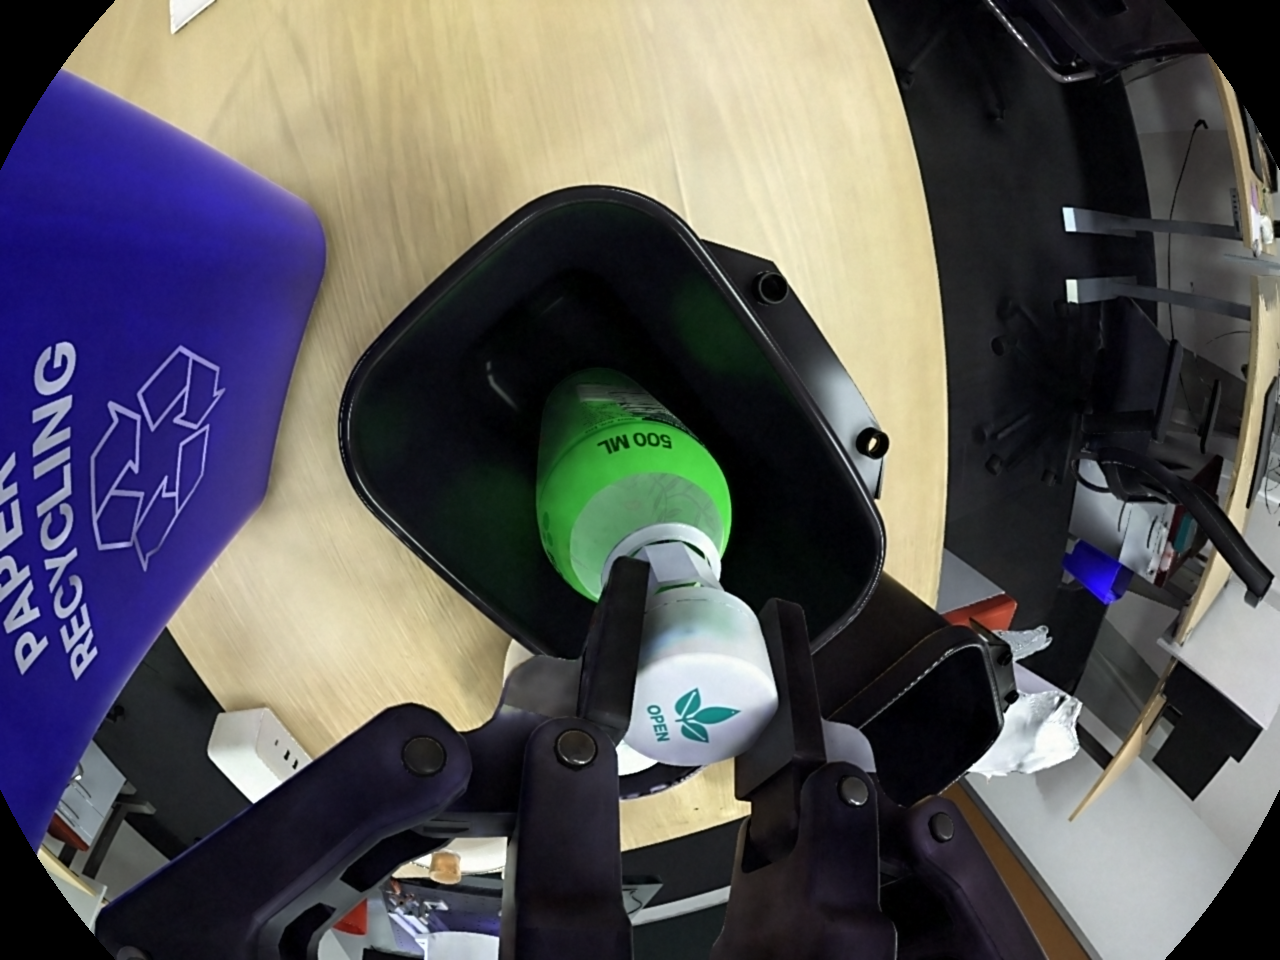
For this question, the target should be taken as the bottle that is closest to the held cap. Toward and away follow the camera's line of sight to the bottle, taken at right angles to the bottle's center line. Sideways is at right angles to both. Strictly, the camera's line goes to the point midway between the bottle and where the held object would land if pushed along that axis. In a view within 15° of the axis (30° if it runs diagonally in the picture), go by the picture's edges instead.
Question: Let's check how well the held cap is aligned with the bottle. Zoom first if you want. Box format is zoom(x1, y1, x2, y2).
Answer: zoom(550, 520, 790, 760)
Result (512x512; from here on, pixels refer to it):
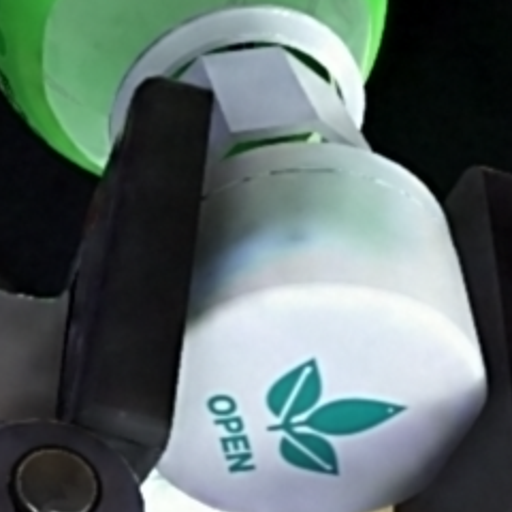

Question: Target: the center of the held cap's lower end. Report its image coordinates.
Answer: [298, 267]

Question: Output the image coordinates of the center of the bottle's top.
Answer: [276, 214]

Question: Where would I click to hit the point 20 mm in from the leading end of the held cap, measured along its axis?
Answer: [310, 417]

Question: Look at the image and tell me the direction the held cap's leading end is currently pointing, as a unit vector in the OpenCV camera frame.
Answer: [0.03, -0.34, 0.94]

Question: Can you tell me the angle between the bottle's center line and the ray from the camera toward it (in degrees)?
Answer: 39°

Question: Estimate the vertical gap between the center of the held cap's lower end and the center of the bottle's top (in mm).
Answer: 12.3 mm

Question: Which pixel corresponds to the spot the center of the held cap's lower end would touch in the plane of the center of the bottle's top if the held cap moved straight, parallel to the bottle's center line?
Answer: [268, 195]

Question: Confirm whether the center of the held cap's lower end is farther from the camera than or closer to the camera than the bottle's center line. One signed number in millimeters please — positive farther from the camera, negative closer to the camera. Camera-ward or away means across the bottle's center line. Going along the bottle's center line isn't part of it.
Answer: -2.8

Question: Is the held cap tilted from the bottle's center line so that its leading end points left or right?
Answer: right

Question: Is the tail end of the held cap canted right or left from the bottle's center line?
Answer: left

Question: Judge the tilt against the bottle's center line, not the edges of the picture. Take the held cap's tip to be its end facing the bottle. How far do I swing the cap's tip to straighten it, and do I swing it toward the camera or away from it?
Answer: 4°, toward the camera

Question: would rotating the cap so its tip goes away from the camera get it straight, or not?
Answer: no
